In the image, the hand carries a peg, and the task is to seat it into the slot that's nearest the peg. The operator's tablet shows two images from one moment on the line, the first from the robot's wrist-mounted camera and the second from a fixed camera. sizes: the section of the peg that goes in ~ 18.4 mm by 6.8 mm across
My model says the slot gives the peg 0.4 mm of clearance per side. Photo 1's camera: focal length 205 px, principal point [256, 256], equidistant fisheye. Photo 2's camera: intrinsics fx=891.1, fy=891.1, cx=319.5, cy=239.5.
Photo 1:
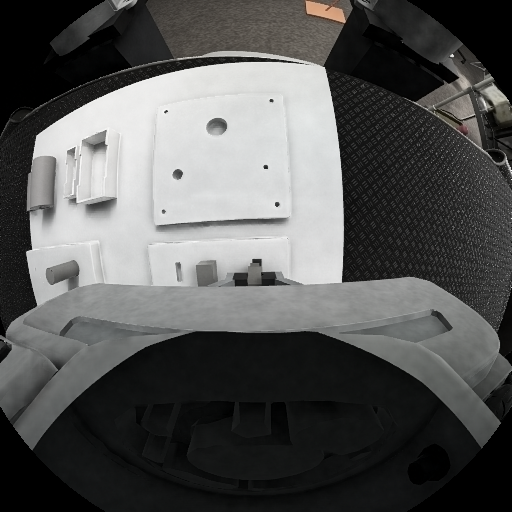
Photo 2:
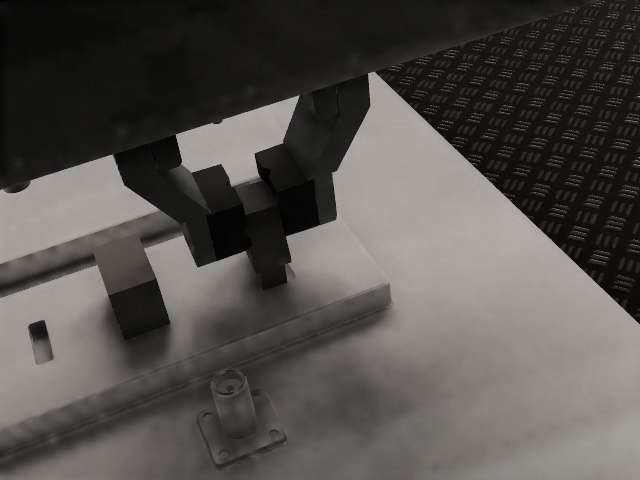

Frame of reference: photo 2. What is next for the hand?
Swing the peg's back end 10° to the far side, pivoting on its leading end. Turn it 3° counterclockwise, as seen from its back end. Move the peg 1.8 mm right and 2.2 mm to the far side. Then guide it straight in.
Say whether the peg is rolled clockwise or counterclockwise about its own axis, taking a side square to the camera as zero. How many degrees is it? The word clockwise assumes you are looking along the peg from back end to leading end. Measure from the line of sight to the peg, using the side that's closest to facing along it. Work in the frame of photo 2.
counterclockwise, 12°
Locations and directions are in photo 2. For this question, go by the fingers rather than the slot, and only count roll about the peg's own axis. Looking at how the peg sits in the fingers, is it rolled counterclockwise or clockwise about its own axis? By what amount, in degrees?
clockwise, 2°
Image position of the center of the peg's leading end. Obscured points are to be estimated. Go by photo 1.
[254, 273]
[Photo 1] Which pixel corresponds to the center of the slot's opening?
[257, 271]
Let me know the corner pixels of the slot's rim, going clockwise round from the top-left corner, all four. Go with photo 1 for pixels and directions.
[252, 258], [261, 258], [262, 282], [253, 283]
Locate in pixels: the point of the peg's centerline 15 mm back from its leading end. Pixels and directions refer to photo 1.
[254, 283]
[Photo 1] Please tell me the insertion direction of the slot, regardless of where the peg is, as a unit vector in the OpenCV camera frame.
[-0.02, -0.18, 0.98]
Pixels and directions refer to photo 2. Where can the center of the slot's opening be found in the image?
[271, 261]
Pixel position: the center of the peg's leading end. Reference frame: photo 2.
[264, 262]
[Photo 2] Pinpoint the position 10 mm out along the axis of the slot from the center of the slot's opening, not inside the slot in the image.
[265, 233]
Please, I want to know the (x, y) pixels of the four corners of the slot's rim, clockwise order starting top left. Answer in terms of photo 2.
[246, 246], [271, 237], [296, 277], [270, 286]
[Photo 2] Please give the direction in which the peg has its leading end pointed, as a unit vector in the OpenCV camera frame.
[0.06, 0.66, 0.75]
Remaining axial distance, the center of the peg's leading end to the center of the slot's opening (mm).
1.9 mm
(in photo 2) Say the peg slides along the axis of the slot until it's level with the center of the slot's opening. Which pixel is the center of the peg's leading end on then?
[265, 267]
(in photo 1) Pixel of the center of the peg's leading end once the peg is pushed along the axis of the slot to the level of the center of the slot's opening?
[254, 273]
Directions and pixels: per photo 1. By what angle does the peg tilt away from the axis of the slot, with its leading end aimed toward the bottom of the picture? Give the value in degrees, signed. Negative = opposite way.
-10
